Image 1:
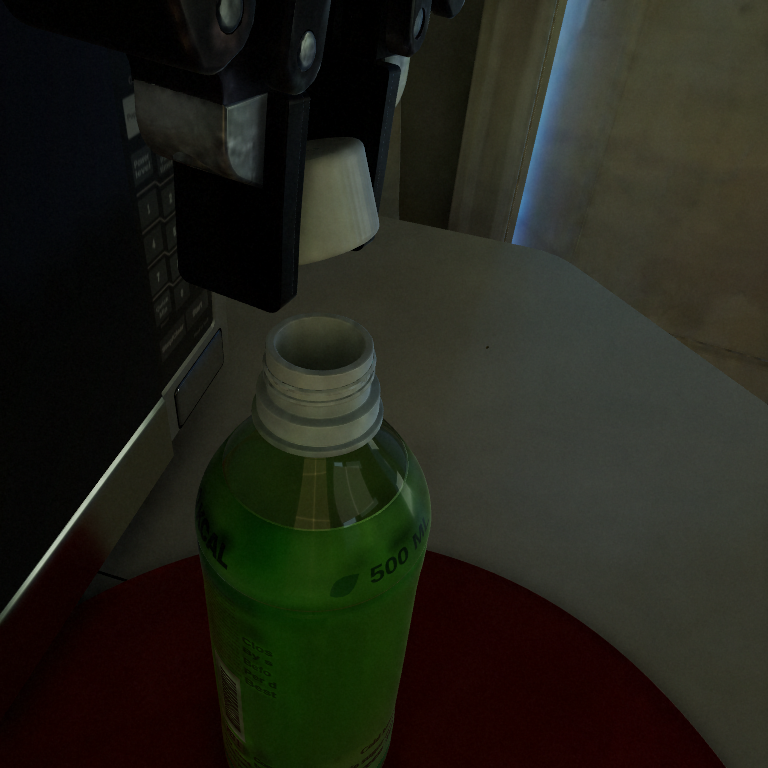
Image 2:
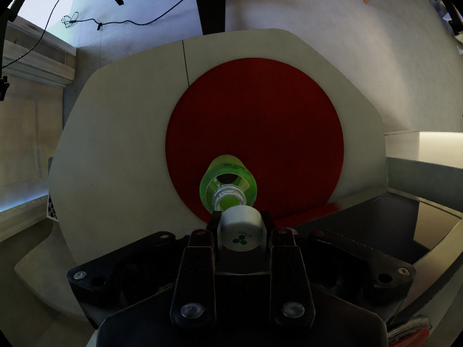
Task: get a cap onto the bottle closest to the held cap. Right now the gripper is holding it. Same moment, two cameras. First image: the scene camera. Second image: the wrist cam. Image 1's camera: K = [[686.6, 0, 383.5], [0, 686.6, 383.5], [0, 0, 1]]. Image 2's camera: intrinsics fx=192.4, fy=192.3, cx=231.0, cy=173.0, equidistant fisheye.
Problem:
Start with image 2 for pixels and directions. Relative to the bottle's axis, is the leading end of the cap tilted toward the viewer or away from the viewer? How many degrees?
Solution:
18° toward
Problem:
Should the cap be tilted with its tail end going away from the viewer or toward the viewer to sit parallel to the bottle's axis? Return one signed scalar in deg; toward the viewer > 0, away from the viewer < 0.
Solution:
18
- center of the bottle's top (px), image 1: (320, 341)
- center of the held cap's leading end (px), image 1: (305, 244)
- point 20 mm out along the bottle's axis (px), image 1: (322, 265)
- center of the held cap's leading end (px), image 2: (241, 220)
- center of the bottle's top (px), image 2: (229, 208)
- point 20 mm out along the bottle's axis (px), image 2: (230, 216)
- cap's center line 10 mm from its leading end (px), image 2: (241, 230)
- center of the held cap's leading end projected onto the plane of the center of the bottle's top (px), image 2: (238, 207)
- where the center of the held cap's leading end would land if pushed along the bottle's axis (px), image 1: (304, 358)
